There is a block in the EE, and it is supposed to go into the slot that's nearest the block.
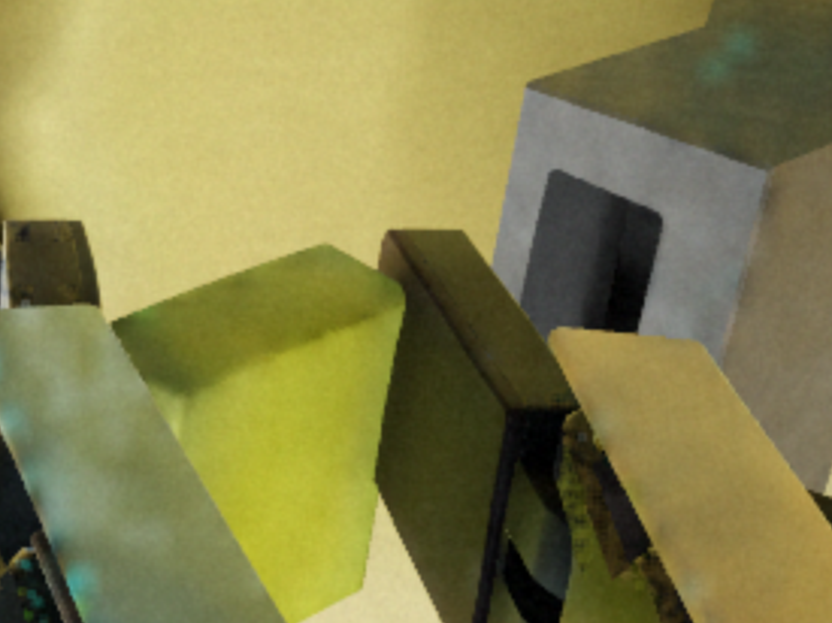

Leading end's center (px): [347, 417]
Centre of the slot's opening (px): [571, 342]
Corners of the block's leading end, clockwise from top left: [323, 234], [426, 286], [370, 588], [279, 530]
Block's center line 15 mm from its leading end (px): [231, 472]
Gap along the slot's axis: 39.9 mm
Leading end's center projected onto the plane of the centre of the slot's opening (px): [608, 304]
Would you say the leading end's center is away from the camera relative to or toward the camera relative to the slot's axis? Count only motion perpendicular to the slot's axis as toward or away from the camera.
Toward
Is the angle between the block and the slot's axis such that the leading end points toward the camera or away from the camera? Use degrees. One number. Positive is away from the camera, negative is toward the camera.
-1
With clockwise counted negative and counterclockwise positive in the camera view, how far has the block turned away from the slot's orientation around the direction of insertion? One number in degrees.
-2°
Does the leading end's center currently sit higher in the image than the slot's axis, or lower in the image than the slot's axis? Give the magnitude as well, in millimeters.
Higher, 2.1 mm
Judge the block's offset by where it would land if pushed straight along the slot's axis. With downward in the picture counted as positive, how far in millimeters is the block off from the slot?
-2.1 mm
